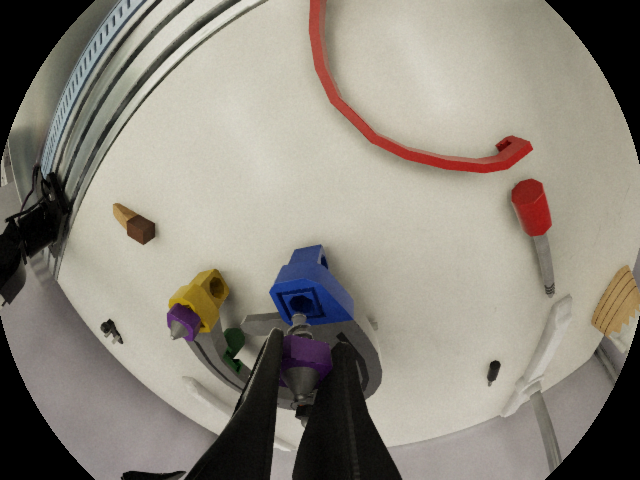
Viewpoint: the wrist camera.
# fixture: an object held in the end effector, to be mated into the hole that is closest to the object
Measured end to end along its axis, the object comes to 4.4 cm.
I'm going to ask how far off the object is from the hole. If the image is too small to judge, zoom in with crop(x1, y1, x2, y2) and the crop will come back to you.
crop(240, 270, 340, 370)
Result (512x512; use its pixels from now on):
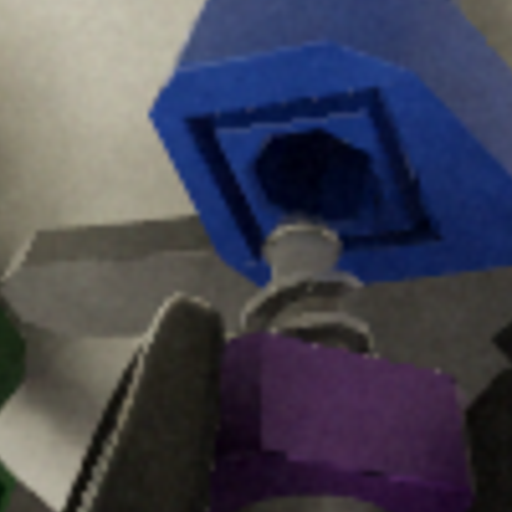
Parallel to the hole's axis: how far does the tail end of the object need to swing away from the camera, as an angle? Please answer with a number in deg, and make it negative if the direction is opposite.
4
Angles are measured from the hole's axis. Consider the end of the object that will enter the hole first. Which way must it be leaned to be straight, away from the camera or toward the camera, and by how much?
Toward the camera, 4°
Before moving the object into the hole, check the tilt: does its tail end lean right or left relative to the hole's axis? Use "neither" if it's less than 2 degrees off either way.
right
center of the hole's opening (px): [315, 183]
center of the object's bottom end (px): [301, 230]
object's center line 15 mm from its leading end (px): [304, 352]
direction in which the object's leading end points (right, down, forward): [-0.09, -0.42, 0.90]
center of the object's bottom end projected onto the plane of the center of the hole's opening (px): [314, 181]
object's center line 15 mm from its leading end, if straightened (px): [268, 353]
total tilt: 11 degrees
